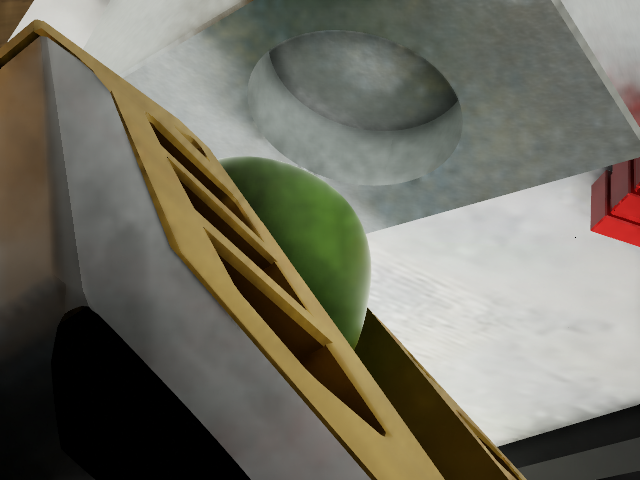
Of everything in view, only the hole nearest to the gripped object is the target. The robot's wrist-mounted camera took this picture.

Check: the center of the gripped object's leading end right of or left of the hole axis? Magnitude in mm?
Left, 7.0 mm
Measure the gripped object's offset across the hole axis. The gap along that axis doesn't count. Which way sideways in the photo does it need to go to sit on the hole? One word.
right
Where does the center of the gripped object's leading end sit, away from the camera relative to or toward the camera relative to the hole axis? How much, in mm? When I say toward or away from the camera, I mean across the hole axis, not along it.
Toward, 0.7 mm
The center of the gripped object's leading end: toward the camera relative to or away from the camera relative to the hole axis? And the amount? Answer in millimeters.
Toward, 0.7 mm
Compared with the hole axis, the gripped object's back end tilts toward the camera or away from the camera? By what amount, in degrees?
Toward, 5.2°
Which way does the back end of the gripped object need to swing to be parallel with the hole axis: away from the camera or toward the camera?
Away
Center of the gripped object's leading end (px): [269, 221]
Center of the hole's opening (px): [352, 116]
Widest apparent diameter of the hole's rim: 219 px
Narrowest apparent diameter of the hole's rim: 149 px
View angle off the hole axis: 47.8°
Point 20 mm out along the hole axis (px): [323, 228]
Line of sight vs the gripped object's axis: 52.0°
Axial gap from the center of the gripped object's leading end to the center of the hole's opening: 21.7 mm
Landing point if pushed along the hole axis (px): [307, 99]
